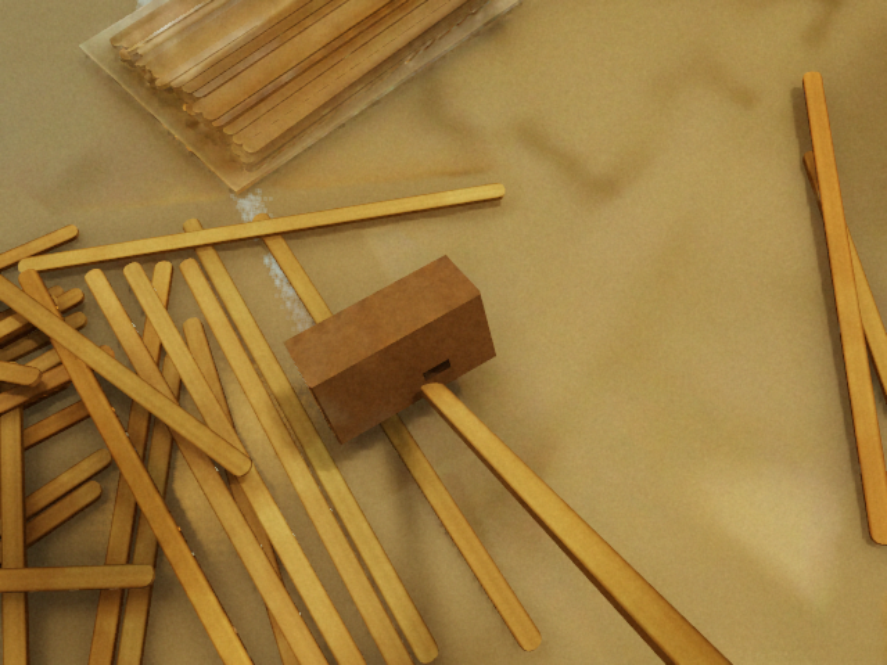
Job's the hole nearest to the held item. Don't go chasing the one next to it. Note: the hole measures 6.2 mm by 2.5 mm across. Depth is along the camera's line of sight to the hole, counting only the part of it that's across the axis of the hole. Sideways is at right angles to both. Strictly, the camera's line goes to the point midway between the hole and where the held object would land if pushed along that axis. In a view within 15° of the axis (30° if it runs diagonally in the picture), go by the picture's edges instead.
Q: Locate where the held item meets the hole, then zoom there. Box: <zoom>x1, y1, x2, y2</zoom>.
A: <zoom>350, 340, 560, 550</zoom>
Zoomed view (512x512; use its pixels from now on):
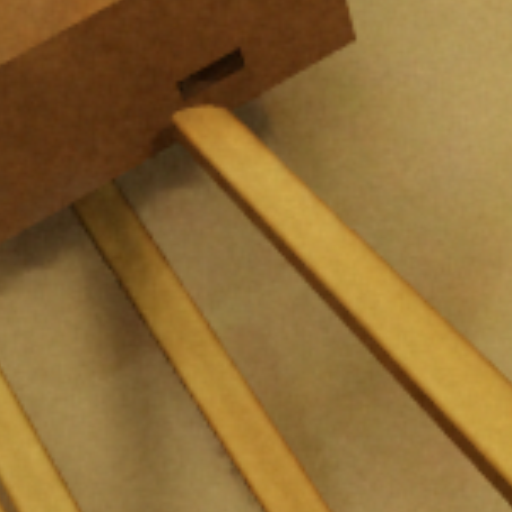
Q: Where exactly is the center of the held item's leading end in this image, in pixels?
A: [193, 114]
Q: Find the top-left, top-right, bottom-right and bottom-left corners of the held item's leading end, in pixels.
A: [166, 112], [218, 102], [220, 117], [167, 127]
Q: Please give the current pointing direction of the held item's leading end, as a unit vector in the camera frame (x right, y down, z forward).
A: [-0.32, -0.25, 0.92]
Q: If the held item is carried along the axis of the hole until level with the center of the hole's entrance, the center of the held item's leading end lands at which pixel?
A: [178, 95]
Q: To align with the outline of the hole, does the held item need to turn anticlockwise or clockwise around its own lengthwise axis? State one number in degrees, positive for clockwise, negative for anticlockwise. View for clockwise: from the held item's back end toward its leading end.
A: -19.8
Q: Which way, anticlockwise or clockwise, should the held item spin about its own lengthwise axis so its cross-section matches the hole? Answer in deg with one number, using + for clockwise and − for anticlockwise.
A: -19.8
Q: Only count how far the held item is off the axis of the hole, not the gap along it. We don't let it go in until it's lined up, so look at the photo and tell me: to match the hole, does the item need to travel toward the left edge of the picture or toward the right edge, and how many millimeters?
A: Toward the right edge, 3.3 mm
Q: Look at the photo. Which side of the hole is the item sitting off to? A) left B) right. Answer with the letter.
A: A
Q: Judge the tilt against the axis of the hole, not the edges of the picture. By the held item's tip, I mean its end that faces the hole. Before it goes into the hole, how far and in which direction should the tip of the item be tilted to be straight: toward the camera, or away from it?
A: 24.7° toward the camera
